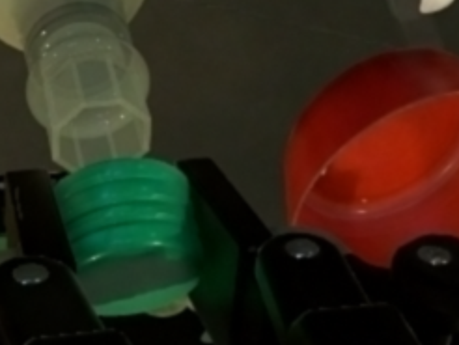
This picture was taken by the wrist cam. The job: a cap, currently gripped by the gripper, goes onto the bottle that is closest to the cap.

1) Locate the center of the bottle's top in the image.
(101, 139)

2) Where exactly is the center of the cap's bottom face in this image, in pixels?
(116, 196)

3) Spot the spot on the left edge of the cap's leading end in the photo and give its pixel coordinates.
(44, 210)

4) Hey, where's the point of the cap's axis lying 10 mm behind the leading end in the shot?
(125, 246)

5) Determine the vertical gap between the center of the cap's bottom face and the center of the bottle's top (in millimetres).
18.3

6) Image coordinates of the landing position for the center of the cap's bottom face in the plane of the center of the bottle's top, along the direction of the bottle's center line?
(100, 129)

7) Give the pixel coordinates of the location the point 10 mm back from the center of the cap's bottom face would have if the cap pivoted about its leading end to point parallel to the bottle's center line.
(126, 237)

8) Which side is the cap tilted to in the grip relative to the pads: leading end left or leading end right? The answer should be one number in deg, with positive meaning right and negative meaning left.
0

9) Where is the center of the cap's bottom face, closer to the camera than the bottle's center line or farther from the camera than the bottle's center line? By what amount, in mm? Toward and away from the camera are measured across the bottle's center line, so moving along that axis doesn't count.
2.5 mm closer

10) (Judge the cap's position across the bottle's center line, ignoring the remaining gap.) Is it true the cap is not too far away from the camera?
Yes

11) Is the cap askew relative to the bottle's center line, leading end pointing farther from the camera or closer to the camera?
Closer

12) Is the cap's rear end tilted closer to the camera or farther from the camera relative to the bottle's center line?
Farther

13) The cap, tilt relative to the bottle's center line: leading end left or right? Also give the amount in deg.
3° right

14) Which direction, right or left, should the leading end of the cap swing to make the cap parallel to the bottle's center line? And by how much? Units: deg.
3° left
